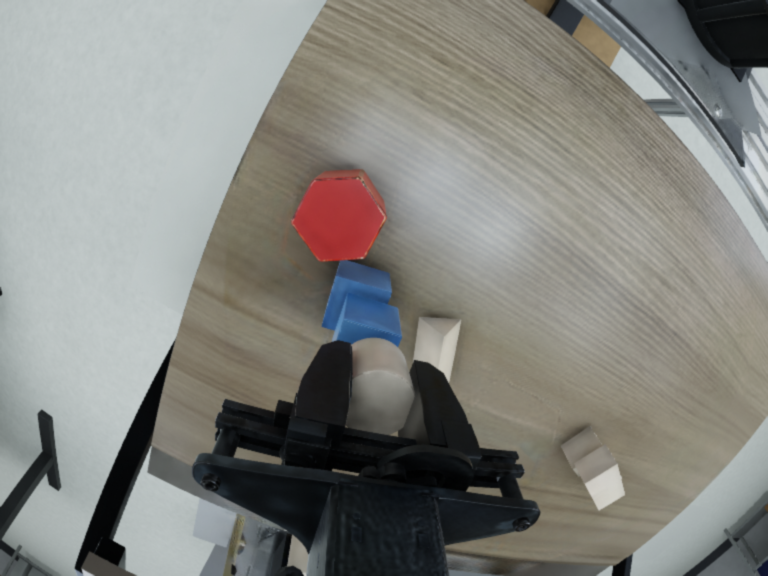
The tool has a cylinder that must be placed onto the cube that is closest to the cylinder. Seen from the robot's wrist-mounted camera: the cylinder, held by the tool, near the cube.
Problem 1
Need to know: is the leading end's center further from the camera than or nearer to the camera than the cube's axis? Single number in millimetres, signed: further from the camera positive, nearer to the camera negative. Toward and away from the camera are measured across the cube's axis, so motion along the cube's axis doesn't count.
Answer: +2

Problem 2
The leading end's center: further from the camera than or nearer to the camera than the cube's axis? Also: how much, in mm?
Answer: 2 mm further

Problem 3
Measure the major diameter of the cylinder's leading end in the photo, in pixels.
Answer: 67

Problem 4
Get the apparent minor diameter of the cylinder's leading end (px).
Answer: 59

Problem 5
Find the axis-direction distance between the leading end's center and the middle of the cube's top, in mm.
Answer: 8

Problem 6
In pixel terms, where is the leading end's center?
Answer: (372,368)

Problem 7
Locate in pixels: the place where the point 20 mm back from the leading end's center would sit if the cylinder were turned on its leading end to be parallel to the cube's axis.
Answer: (372,396)

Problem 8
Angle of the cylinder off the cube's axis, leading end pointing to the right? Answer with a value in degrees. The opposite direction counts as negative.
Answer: -3

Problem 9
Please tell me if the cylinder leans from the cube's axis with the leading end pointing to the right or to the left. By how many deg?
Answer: 3° left

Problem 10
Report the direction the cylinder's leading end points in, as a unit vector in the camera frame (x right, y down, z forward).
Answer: [-0.08, -0.26, 0.96]

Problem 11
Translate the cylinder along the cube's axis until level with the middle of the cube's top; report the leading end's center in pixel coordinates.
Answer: (372,357)

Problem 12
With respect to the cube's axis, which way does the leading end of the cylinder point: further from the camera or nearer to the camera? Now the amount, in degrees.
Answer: 7° further

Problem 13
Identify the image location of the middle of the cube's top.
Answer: (363,354)

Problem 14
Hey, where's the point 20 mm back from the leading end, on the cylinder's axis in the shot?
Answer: (375,391)
